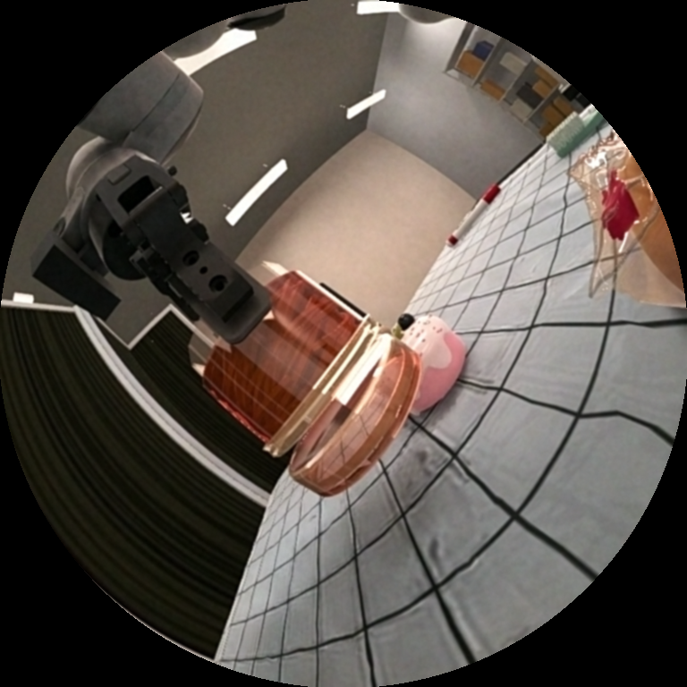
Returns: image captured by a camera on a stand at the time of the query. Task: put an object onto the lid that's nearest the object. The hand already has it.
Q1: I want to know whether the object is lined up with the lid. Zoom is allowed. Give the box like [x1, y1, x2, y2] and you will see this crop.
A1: [150, 300, 420, 570]
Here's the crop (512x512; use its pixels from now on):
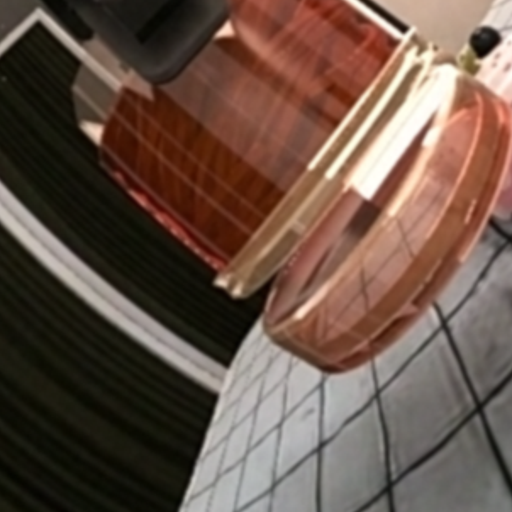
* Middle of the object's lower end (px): [333, 171]
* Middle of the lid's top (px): [350, 193]
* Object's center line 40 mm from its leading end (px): [215, 76]
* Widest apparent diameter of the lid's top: 327 px
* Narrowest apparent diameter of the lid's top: 60 px
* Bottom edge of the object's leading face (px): [239, 291]
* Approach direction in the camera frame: [0.81, 0.59, 0.05]
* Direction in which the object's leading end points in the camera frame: [0.78, 0.62, 0.03]
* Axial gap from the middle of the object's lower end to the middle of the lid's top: 0.44 cm
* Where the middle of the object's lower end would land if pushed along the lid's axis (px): [347, 180]
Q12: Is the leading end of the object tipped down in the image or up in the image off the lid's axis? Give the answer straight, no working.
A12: Down
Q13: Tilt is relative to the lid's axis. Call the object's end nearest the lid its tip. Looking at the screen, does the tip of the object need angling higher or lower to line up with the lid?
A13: Higher
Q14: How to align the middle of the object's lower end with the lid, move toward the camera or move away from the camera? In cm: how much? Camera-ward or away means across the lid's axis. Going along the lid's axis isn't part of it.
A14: Unclear from this view: somewhere between 2.40 cm toward and 1.30 cm toward. A closer look or another angle would help.
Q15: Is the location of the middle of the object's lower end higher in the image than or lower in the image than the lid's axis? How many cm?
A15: Higher, 0.21 cm
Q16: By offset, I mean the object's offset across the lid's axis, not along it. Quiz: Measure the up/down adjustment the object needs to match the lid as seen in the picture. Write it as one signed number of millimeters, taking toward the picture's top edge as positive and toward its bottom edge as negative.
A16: -2.1 mm
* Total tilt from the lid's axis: 2.7 degrees
